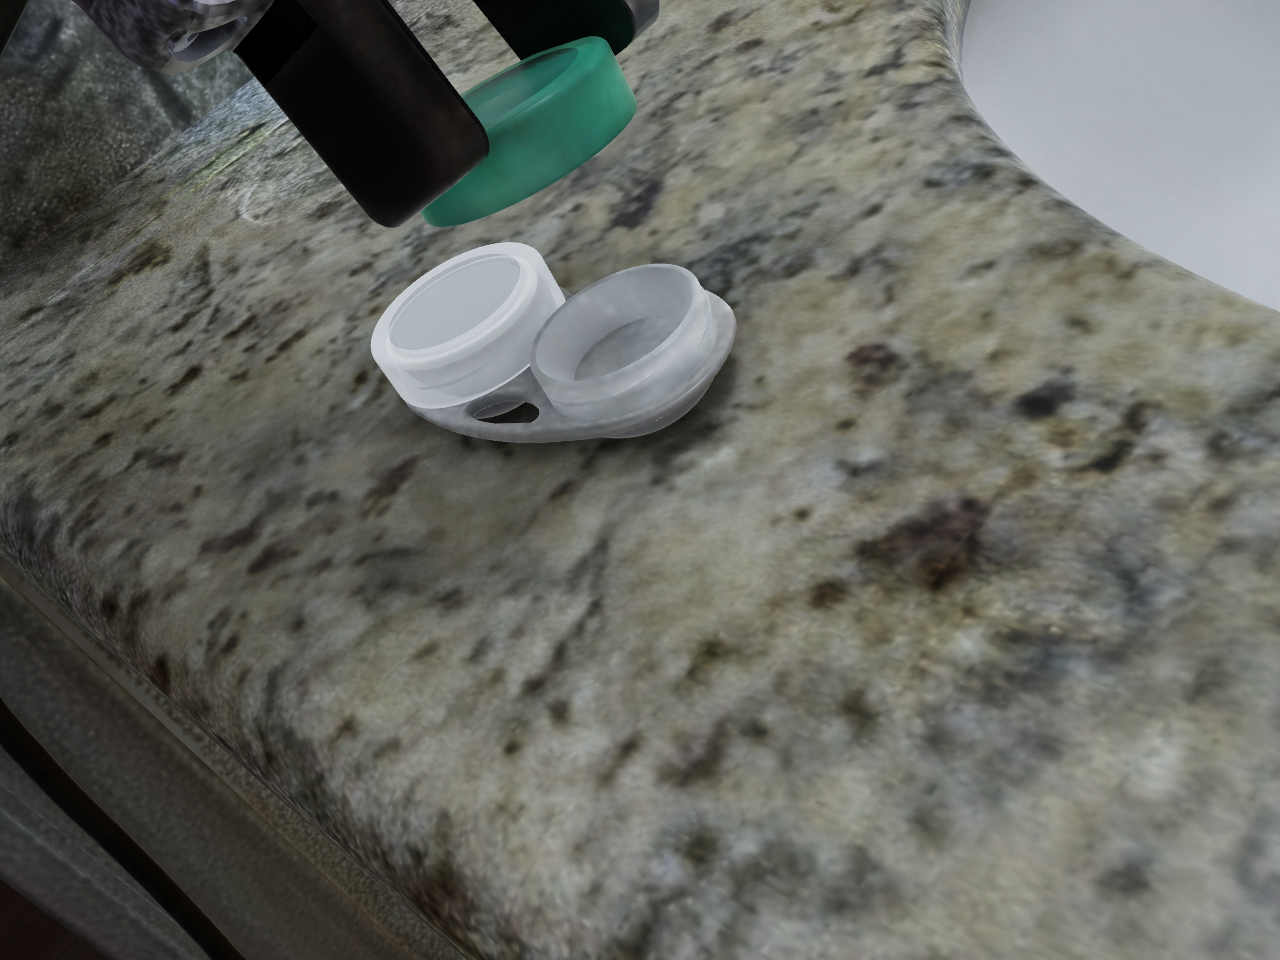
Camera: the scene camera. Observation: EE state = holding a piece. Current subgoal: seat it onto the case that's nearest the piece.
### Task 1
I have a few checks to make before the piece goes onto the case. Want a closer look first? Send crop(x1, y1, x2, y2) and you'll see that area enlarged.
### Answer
crop(410, 60, 850, 500)
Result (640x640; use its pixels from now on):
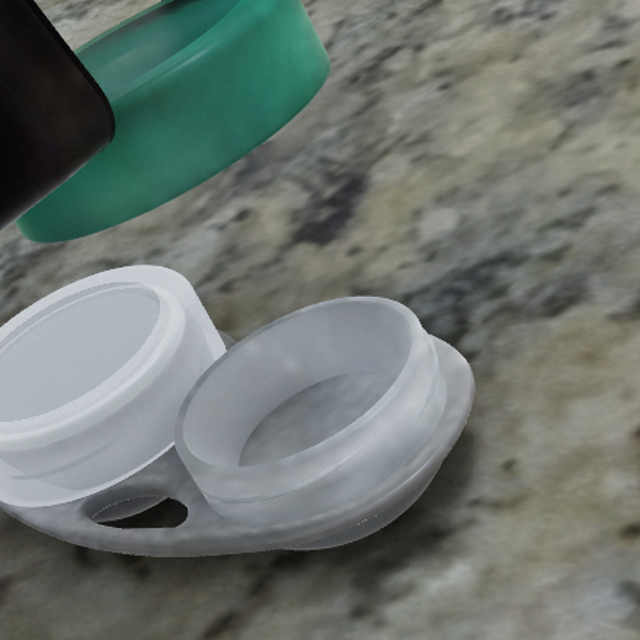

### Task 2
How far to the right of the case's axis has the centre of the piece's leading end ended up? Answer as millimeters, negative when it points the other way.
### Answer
1

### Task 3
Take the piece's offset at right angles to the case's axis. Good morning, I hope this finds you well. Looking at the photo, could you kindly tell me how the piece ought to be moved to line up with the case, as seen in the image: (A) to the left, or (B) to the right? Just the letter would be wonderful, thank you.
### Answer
A

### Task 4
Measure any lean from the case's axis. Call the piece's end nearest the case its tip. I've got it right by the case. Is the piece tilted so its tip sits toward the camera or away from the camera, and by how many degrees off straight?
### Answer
Tip toward the camera, 8°

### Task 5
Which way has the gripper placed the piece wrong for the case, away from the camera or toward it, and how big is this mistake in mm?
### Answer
Toward the camera, 3 mm.

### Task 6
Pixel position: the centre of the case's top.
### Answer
(294, 381)

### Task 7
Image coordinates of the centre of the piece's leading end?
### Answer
(175, 147)

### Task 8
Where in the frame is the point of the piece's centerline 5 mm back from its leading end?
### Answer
(147, 96)

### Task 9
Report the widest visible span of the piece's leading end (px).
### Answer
353

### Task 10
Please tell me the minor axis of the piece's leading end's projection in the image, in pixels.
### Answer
85

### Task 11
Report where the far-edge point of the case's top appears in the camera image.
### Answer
(263, 324)

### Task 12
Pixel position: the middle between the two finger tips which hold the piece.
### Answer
(178, 83)

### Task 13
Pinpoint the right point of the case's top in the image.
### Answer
(416, 313)

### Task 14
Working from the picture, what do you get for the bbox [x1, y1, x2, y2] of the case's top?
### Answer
[171, 293, 421, 473]

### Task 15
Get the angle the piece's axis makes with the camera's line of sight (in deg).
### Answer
77

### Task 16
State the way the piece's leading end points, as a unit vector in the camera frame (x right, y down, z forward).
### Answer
[0.45, 0.76, 0.46]

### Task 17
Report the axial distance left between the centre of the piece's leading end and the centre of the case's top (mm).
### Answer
28

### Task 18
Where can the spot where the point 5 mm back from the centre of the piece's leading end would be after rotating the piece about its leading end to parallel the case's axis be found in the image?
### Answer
(148, 98)

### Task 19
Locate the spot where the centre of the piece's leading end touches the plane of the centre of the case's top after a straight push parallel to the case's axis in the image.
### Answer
(308, 390)
